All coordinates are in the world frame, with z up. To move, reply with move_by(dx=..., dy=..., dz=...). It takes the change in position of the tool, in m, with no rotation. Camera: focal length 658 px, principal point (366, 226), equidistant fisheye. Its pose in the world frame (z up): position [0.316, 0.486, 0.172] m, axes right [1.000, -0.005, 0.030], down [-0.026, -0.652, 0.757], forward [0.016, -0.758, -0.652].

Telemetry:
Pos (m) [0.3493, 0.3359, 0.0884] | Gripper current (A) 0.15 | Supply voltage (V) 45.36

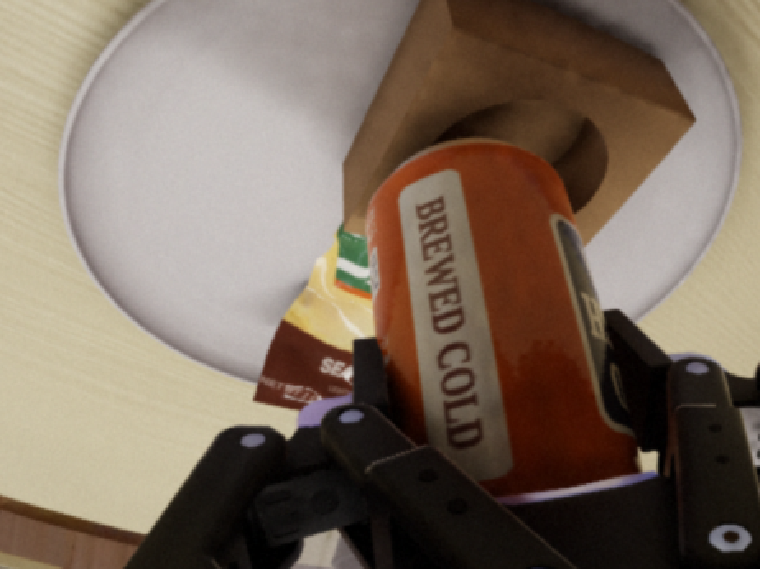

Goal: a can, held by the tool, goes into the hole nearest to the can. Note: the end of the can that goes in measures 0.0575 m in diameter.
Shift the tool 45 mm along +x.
move_by(dx=0.0450, dy=0.0000, dz=0.0000)
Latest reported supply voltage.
45.36 V
